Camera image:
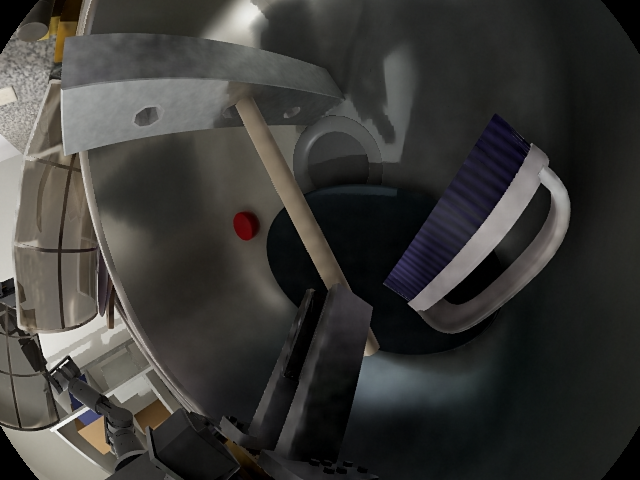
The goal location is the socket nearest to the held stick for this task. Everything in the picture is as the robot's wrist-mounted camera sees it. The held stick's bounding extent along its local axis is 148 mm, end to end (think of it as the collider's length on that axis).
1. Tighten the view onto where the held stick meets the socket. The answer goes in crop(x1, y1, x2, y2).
crop(210, 60, 310, 160)
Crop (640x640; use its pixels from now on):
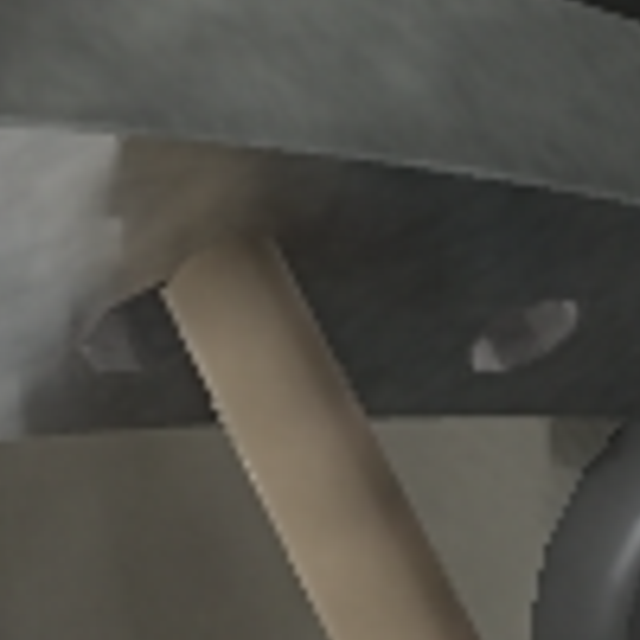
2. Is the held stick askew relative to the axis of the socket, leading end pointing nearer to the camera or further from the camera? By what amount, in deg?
0 deg
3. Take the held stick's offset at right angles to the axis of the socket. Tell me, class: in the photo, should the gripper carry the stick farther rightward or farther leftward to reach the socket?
It should carry it farther leftward.
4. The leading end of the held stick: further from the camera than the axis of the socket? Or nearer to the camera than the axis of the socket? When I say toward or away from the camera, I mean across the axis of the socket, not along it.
nearer
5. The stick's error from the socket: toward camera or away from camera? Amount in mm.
Toward camera, 3.9 mm.
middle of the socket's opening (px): [153, 326]
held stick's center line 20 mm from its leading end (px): [313, 460]
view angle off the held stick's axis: 58 deg
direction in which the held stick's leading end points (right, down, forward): [-0.45, -0.89, -0.05]
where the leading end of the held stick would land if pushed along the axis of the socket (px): [217, 268]
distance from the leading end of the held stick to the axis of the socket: 8.1 mm
